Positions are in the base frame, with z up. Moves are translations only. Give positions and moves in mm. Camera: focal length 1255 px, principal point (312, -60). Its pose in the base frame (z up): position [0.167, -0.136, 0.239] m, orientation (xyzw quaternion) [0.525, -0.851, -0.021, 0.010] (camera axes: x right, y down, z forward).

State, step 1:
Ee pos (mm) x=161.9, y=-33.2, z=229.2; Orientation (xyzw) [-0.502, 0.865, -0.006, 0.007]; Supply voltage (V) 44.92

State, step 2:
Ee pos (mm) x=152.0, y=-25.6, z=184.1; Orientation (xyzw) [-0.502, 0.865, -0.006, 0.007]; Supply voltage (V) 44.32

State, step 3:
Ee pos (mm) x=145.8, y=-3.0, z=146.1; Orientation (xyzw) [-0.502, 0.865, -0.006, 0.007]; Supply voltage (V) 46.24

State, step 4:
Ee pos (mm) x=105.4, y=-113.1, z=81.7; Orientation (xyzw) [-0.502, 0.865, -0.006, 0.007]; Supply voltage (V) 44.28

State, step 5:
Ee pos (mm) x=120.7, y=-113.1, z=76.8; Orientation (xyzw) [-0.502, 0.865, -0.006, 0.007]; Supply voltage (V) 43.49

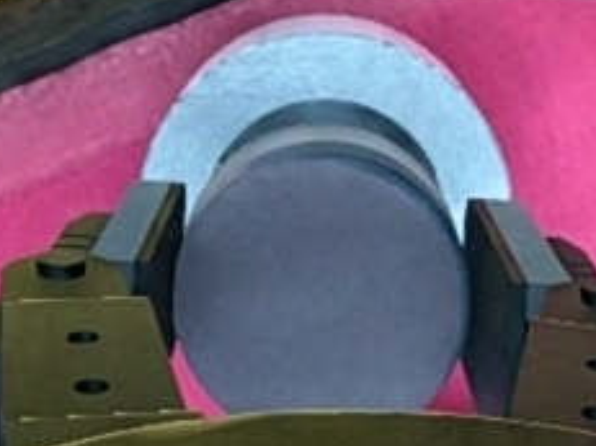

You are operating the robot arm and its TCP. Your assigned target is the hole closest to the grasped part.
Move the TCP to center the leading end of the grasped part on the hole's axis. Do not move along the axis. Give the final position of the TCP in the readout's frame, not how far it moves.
x=118.1, y=-112.5, z=76.8
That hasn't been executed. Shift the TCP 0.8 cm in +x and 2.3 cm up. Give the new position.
x=128.7, y=-113.1, z=99.8
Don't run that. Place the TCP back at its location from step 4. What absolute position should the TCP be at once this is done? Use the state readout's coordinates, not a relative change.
x=105.4, y=-113.1, z=81.7
